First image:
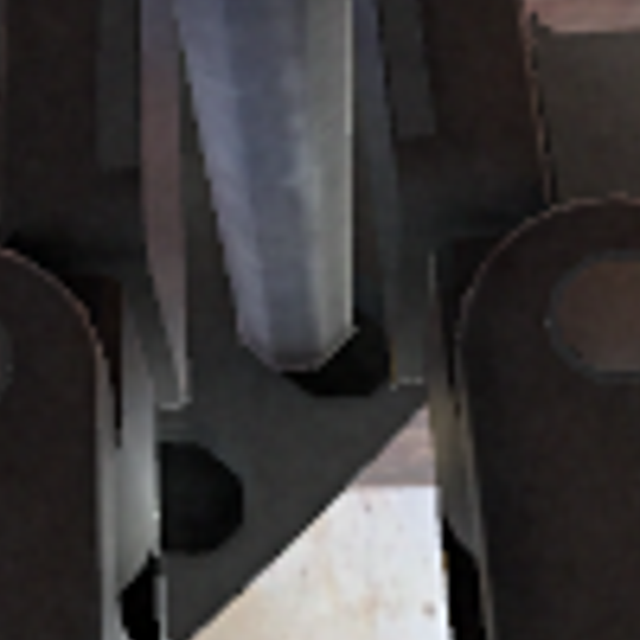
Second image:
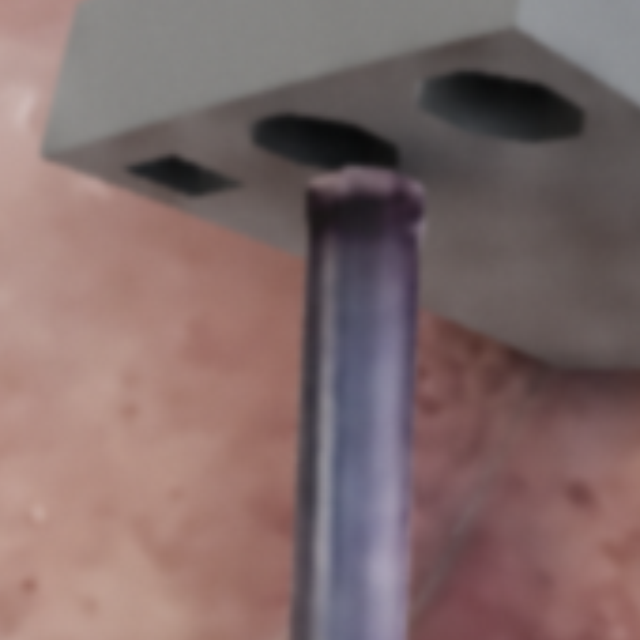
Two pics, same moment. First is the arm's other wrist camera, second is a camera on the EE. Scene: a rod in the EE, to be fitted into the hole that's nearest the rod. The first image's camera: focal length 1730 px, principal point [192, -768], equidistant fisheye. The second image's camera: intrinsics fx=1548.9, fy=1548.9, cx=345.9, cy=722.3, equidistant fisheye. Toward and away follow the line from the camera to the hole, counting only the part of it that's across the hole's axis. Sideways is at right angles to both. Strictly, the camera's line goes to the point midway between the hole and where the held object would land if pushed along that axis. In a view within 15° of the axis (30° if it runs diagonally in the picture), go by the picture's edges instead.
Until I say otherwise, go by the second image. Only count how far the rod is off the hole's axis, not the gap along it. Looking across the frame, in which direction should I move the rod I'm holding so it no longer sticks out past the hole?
To the left.

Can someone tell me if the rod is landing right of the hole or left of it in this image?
It's landing right of it.

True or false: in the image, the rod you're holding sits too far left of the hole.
False

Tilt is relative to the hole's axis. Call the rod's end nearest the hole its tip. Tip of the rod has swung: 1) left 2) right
1
